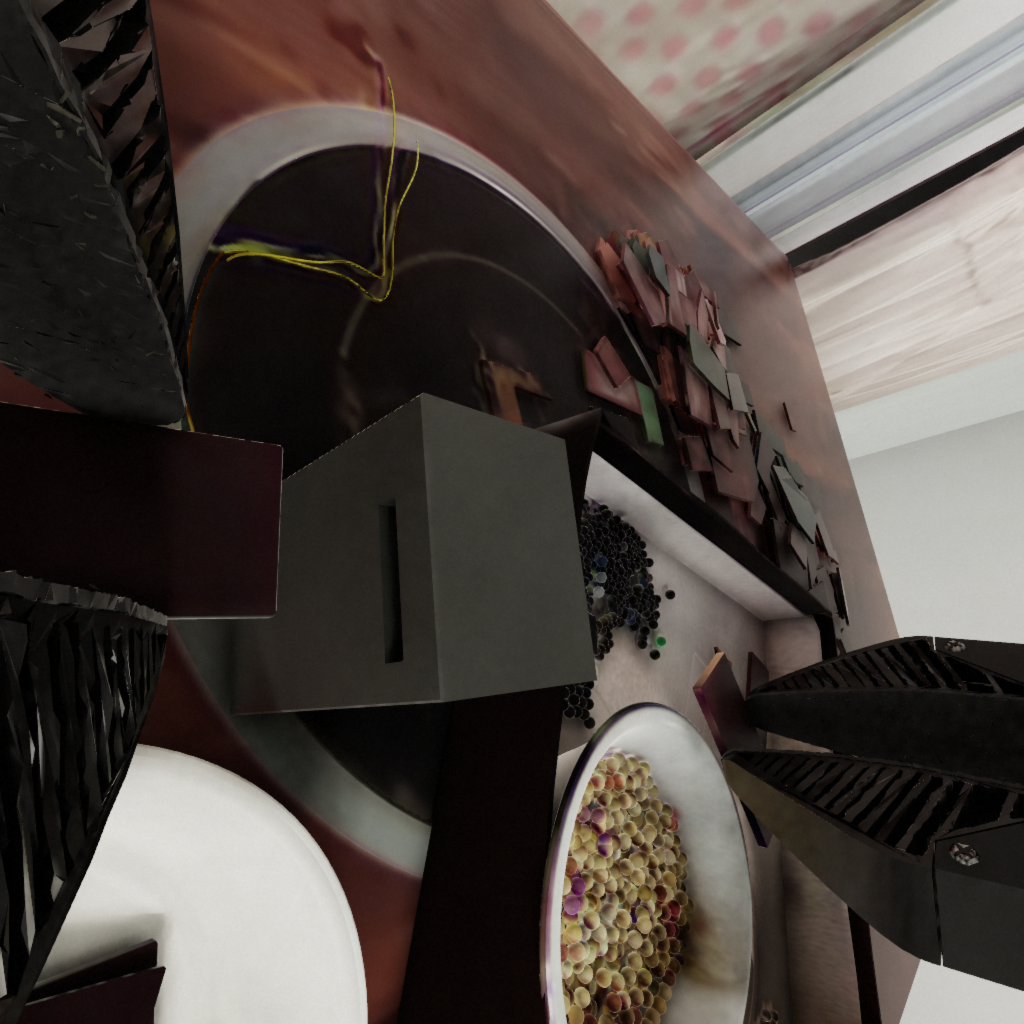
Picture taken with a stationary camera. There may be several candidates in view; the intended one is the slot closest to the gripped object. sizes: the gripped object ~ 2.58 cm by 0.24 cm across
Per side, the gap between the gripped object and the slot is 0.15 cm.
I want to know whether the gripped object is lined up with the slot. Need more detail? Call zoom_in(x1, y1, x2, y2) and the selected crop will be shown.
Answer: zoom_in(0, 220, 600, 820)
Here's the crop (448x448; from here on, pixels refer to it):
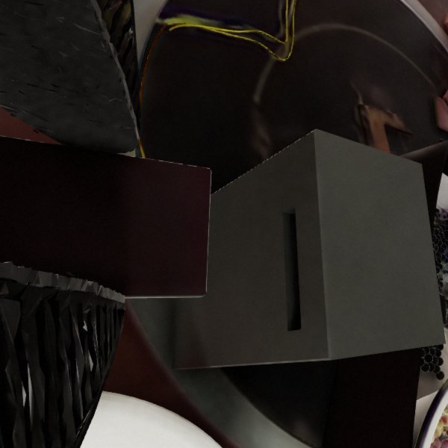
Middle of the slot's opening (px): (291, 267)
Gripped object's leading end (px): (208, 231)
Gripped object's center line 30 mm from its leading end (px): (11, 216)
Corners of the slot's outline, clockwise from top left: (282, 212), (295, 206), (301, 329), (287, 331)
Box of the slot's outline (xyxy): [282, 206, 301, 331]
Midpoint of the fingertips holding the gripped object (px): (100, 223)
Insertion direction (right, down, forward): [0.69, 0.12, 0.71]
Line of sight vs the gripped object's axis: 74 degrees
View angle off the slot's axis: 56 degrees

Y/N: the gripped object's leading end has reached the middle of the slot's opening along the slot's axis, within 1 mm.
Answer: No
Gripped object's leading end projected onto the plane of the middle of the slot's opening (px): (297, 240)

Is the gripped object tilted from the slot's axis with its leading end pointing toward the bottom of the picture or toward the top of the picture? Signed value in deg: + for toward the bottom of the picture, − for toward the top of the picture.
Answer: -1

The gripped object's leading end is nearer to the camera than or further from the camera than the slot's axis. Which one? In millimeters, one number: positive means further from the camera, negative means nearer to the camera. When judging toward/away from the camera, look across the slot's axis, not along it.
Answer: -1.5

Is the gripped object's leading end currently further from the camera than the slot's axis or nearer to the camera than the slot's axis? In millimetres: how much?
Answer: Nearer, 1.5 mm

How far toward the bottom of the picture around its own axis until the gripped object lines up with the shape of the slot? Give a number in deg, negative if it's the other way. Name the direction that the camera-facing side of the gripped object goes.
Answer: -3

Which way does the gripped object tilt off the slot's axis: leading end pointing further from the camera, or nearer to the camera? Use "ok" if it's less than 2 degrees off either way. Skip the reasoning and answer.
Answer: Nearer

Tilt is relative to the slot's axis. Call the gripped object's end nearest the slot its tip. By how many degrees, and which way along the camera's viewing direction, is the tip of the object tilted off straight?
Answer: 8° toward the camera
